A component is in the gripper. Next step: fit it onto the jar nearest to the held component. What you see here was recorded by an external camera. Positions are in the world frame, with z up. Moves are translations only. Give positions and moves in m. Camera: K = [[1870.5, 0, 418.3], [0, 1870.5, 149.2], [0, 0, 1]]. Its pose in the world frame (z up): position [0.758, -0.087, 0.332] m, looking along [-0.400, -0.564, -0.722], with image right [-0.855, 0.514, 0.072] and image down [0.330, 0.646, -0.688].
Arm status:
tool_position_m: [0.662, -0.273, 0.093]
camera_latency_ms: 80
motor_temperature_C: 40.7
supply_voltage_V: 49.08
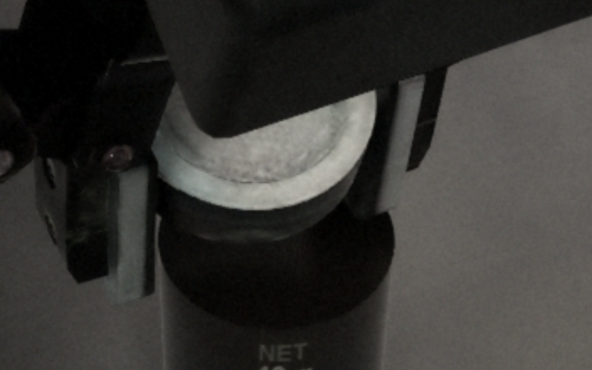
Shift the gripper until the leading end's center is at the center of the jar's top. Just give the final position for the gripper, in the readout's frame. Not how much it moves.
[0.656, -0.270, 0.067]

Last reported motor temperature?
40.7 C
